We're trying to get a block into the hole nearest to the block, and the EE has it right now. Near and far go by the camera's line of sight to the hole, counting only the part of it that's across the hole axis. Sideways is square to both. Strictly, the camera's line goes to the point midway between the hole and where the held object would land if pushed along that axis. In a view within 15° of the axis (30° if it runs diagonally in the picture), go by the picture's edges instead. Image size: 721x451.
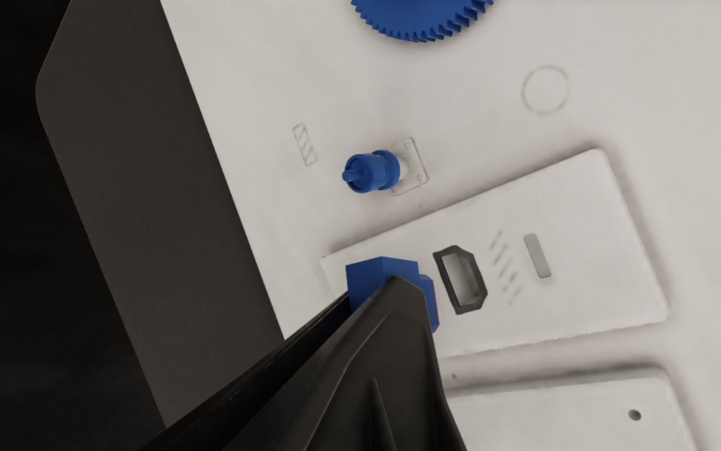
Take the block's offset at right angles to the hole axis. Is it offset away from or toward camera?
Toward
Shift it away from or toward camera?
Away
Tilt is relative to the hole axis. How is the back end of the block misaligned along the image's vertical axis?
Tilted up
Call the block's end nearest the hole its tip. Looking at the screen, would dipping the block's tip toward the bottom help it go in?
No
